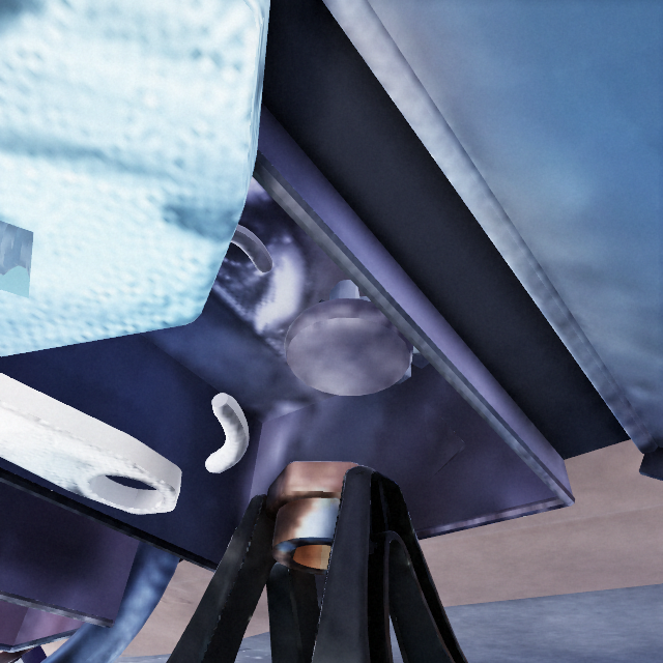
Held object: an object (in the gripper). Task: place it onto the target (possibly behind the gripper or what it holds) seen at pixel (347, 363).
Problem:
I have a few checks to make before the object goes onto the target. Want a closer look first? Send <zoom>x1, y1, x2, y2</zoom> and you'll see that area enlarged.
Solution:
<zoom>140, 240, 480, 580</zoom>
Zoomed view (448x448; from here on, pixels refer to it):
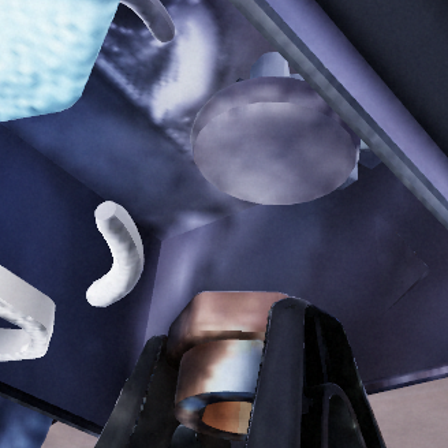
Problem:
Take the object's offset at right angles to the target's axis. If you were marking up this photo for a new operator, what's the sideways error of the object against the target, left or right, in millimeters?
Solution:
Left, 2.5 mm
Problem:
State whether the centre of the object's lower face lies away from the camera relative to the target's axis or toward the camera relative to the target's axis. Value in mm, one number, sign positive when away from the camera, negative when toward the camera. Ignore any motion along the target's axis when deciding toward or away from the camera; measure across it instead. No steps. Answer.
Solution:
13.1
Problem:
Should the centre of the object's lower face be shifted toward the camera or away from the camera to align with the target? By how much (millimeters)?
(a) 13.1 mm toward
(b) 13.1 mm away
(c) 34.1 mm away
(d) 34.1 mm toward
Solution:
a
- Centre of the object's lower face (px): [249, 324]
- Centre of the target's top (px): [273, 161]
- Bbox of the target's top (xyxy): [192, 105, 355, 209]
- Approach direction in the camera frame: [0.06, -0.74, 0.67]
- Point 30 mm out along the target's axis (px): [265, 311]
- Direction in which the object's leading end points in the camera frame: [0.07, -0.74, 0.67]
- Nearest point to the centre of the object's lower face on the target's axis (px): [267, 287]
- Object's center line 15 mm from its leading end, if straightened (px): [243, 412]
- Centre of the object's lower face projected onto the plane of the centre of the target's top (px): [258, 202]
